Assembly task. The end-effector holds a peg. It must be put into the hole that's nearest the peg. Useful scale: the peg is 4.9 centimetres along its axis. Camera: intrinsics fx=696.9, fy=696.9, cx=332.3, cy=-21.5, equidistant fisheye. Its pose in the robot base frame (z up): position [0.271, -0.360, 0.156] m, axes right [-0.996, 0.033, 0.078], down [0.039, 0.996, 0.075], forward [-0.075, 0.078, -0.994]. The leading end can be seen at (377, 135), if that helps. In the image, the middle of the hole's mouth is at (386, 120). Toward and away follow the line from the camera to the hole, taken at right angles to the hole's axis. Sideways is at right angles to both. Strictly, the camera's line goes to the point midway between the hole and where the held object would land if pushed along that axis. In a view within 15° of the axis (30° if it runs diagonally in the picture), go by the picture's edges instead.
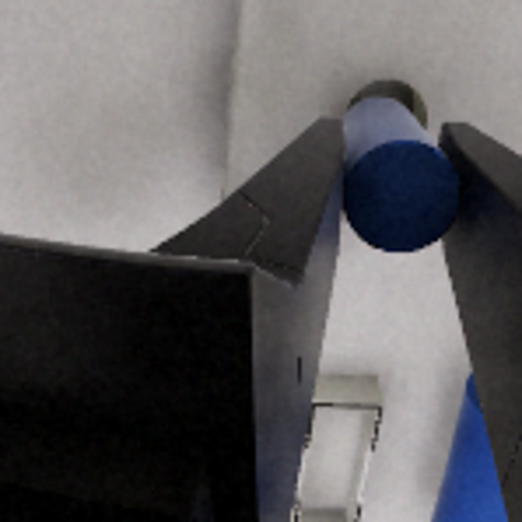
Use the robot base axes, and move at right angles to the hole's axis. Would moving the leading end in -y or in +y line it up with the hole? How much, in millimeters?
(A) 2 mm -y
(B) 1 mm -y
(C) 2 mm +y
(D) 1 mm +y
A
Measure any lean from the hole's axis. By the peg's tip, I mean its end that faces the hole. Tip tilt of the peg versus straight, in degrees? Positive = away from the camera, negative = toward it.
+8°
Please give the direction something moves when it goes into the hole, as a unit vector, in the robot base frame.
[0.00, 0.00, -1.00]
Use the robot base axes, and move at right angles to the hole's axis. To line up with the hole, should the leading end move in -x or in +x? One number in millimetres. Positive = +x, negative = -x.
-2
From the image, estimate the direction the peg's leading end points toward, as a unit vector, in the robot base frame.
[-0.07, 0.12, -0.99]
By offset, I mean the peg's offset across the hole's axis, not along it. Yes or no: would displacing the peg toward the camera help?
Yes
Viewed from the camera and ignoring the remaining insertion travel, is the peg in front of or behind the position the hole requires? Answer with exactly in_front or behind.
behind
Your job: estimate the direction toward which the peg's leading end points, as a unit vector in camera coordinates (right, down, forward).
[0.00, 0.05, 1.00]
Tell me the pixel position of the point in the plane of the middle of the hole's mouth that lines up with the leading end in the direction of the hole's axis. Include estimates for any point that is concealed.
(376, 132)
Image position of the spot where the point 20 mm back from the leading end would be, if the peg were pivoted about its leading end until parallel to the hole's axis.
(393, 168)
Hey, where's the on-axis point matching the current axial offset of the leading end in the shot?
(388, 122)
